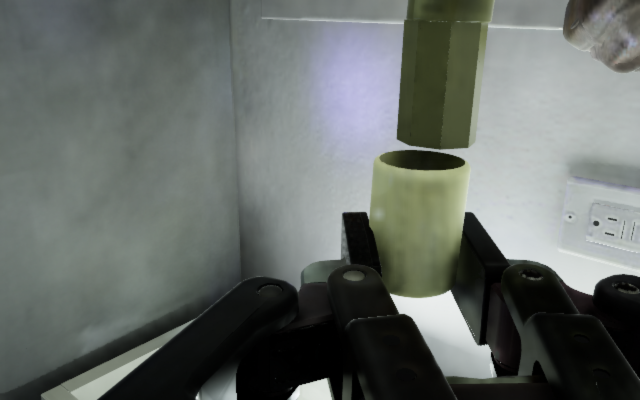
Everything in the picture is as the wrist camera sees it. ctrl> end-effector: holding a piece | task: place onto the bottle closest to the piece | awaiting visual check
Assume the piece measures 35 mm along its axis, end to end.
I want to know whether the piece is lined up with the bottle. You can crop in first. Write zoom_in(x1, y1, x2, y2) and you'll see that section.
zoom_in(320, 110, 570, 360)
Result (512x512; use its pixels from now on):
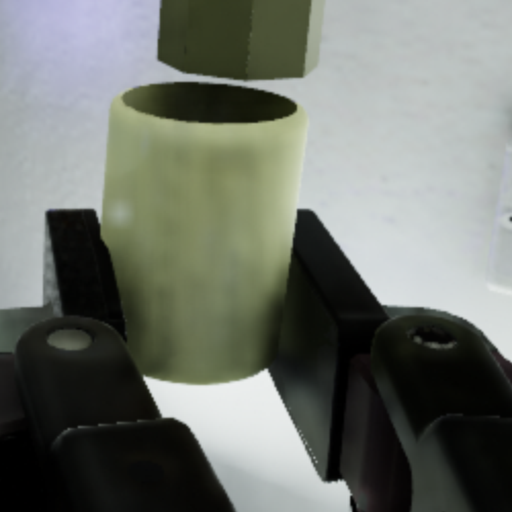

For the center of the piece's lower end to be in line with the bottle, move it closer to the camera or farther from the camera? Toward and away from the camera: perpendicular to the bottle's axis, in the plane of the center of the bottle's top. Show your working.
Leading end at (208, 101), bottle at (236, 62)
Gap along the axis ≈ 3.6 mm
Pushed straight on, it lands at (210, 73)
Its miss has a component of 12.1 px closer to the camera
Scale that way ≈ 1.67 px/mm
Offset = 12.1 / 1.67 = 7.2 mm
So: Farther

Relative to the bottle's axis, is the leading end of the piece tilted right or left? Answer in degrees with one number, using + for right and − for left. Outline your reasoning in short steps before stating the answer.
Leading end at (208, 101)
30 mm back along its center line: (192, 317)
If it were straight, that would be at (191, 316)
The difference has a component of 1.4 px right
At about 7.53 px/mm, that's 1.4 / 7.53 = 0.2 mm
Its back end leans asin(0.2 / 30) = 0° that way
So: 0

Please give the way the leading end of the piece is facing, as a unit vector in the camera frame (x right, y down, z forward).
[0.02, -0.95, -0.31]

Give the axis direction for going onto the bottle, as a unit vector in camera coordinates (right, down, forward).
[0.02, -0.95, -0.32]
